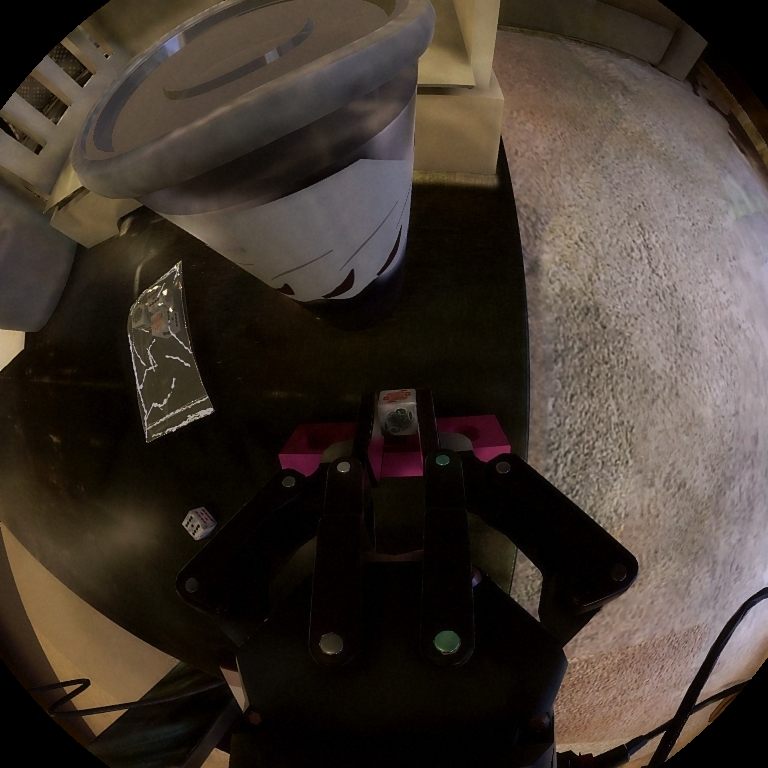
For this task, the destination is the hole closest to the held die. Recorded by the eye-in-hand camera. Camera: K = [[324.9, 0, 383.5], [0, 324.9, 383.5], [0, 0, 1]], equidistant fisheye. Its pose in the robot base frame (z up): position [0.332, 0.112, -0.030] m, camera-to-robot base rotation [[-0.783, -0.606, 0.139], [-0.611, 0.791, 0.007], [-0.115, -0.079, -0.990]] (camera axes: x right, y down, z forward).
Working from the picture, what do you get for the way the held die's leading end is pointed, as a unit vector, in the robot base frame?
[-0.59, 0.67, -0.45]
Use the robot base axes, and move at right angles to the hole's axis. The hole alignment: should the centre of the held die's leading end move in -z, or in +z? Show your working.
Move right ≈ -5.8 mm, along [-0.73, -0.68, -0.09]
Move away from the camera ≈ 6.8 mm, along [0.34, -0.25, -0.91]
z: -5.8 × -0.09 + 6.8 × -0.91 = -5.7 mm
=> -z
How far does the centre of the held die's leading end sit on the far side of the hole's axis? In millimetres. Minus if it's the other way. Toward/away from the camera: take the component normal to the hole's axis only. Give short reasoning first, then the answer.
Leading end at (400, 427), hole at (388, 437)
Gap along the axis ≈ 8.5 mm
Pushed straight in, it lands at (401, 443)
Its miss has a component of 7.1 px towards the camera
Scale that way ≈ 1.05 px/mm
Offset = 7.1 / 1.05 = 6.8 mm
=> -6.8
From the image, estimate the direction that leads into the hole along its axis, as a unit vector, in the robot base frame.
[-0.59, 0.69, -0.42]
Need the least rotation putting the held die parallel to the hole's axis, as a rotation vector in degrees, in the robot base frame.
[2, 1, -1]
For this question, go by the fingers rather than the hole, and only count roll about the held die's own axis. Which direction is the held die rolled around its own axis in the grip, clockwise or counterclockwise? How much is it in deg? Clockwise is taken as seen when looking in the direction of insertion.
Clockwise, 1 degree
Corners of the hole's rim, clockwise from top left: (372, 429), (407, 428), (406, 446), (368, 447)
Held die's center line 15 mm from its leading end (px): (397, 396)
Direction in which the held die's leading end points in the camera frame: [0.11, 0.92, 0.36]
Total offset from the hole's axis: 8.9 mm
